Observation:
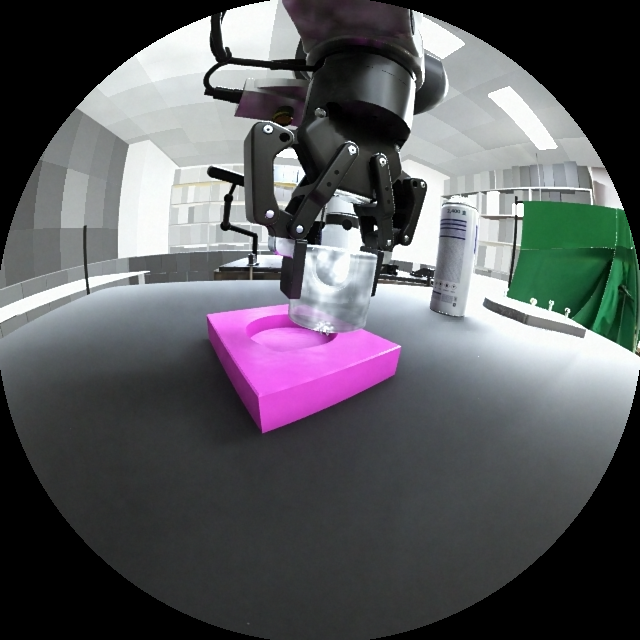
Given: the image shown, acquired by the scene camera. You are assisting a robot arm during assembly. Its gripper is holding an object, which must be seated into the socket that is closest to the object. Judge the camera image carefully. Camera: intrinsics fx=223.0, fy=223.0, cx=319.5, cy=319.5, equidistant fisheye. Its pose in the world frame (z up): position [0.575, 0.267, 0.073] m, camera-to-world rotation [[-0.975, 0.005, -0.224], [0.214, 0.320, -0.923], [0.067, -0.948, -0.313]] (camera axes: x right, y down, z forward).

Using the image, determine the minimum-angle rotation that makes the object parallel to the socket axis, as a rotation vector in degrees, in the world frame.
[3, 2, 0]
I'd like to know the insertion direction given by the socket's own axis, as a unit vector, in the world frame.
[0.00, 0.00, -1.00]
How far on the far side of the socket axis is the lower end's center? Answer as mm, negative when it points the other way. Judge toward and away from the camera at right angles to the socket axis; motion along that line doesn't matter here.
21.1
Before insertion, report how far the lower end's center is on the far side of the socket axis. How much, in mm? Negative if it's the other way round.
21.1
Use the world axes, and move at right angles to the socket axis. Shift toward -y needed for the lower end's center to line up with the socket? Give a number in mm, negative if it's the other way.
-16.1
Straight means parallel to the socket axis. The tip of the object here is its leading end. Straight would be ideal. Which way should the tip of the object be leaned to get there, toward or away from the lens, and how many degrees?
Toward the lens, 3°
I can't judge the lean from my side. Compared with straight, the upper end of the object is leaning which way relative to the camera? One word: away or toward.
toward
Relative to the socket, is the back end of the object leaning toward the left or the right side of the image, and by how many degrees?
Toward the right side, 3 degrees
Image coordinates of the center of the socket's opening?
(290, 329)
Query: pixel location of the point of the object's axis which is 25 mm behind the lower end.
(330, 284)
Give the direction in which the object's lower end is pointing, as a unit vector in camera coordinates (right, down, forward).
[-0.12, 0.93, 0.35]
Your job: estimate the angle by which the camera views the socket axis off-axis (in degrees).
69
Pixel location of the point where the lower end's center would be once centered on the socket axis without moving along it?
(290, 325)
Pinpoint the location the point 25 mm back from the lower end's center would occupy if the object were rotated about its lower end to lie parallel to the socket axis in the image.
(329, 283)
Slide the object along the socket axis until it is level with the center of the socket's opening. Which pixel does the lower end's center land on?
(326, 321)
